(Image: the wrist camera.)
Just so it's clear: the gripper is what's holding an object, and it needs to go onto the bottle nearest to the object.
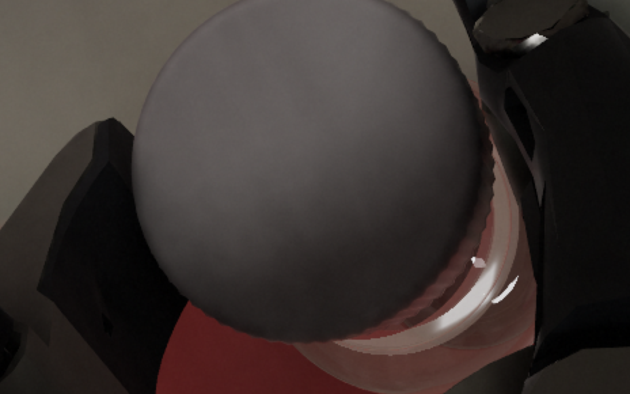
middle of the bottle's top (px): (378, 217)
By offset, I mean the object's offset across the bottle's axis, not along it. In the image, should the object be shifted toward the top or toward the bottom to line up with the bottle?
Toward the bottom
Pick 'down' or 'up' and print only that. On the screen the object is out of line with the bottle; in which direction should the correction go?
down
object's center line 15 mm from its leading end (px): (302, 158)
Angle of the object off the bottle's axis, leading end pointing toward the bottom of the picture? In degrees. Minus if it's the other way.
-1
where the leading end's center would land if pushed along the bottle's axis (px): (373, 193)
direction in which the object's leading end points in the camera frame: [0.20, 0.16, 0.97]
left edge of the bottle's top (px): (254, 219)
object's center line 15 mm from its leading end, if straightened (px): (301, 157)
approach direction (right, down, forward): [0.20, 0.17, 0.96]
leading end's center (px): (333, 173)
